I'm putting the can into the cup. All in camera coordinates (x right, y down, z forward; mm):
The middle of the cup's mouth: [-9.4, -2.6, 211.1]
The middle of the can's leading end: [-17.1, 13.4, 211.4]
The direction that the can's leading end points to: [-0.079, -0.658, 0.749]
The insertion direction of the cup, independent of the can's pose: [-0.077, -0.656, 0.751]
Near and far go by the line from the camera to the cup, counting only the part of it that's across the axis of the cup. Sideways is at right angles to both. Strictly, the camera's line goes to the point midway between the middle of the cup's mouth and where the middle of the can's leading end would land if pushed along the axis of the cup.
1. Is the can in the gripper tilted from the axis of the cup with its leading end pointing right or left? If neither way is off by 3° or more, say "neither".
neither
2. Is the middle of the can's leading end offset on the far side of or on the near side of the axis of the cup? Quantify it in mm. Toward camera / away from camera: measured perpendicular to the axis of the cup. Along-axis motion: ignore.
far side, 12.4 mm
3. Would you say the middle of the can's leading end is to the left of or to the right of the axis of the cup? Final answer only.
left
